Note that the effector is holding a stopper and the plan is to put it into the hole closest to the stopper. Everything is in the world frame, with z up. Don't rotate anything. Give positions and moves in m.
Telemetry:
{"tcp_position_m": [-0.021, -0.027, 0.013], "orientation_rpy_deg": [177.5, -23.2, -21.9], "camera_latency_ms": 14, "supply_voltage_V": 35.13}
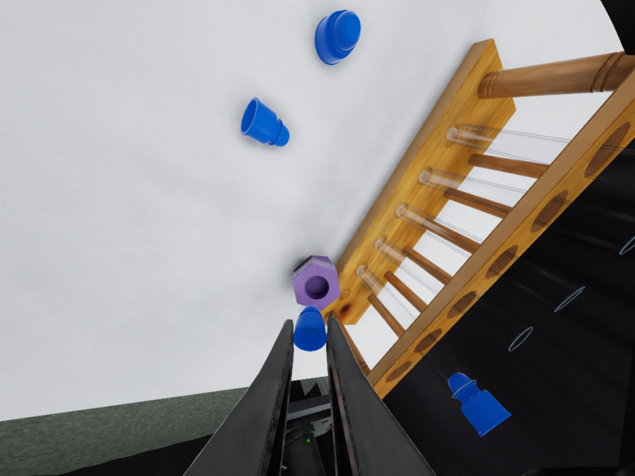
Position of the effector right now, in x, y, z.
[-0.021, -0.027, 0.013]
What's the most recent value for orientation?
[177.5, -23.2, -21.9]
